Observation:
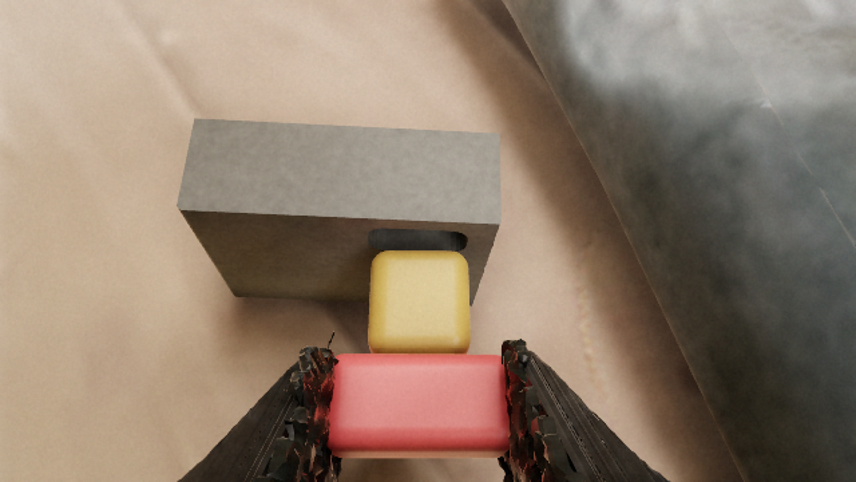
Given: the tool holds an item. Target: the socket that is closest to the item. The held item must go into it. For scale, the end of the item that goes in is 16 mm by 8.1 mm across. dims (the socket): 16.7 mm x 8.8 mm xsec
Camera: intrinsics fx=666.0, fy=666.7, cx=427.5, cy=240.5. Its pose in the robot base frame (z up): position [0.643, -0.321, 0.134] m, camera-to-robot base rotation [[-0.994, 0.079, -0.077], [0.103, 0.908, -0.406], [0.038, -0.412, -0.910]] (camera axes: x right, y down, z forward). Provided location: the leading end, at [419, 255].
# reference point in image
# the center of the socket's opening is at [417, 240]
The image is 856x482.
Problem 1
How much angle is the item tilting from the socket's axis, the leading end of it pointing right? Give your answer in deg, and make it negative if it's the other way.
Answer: -2
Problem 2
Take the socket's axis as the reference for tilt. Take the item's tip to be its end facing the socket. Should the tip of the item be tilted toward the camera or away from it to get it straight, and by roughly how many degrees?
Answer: Toward the camera, 4°
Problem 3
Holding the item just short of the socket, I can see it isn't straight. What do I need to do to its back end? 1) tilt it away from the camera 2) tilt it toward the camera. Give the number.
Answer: 1
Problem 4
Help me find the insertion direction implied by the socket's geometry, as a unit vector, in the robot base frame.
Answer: [-0.13, -0.99, 0.00]
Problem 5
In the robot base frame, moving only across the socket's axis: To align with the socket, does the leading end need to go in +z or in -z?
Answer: +z
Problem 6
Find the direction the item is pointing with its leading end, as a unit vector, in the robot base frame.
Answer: [-0.10, -0.99, -0.07]
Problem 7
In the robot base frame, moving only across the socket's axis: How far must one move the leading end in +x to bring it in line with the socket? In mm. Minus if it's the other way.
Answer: +1
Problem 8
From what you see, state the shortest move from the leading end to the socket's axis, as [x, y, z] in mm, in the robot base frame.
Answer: [0.5, -0.1, 1.8]
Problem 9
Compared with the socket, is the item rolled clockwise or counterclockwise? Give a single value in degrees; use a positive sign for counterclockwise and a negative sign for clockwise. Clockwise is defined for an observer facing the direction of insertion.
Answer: +2
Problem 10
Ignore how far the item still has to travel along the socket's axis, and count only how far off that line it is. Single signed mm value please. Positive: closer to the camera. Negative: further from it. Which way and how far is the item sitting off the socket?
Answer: -2
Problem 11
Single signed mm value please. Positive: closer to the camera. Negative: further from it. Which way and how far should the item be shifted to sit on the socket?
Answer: 2
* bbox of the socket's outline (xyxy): [366, 228, 467, 252]
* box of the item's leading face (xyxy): [374, 245, 464, 264]
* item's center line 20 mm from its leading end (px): [419, 371]
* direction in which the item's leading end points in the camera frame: [-0.01, -0.88, 0.47]
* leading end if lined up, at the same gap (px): [416, 250]
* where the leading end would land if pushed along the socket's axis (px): [419, 245]
